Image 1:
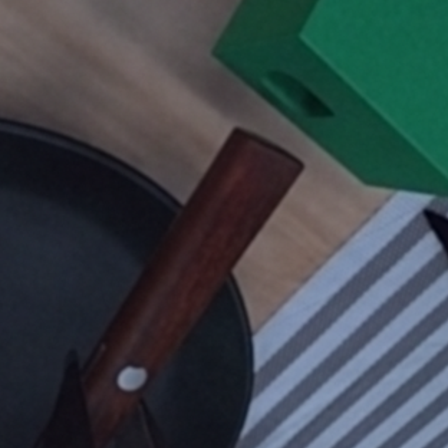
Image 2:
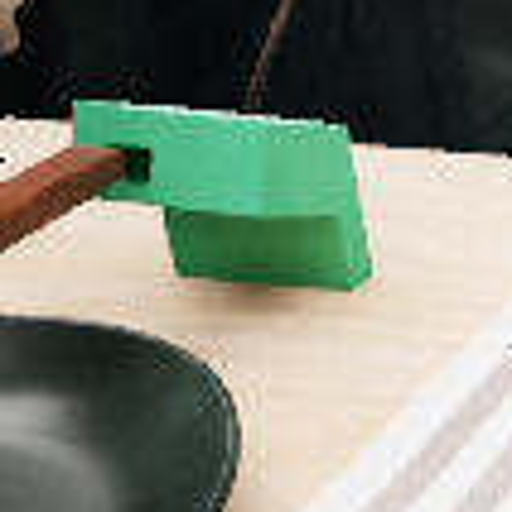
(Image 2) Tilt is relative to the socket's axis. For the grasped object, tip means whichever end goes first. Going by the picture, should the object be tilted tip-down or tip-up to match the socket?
tip-down
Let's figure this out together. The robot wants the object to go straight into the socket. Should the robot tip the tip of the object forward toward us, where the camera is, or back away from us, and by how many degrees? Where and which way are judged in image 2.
Forward toward us, 6 degrees.
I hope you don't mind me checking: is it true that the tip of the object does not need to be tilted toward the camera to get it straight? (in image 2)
No
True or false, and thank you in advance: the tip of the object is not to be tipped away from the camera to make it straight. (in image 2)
True
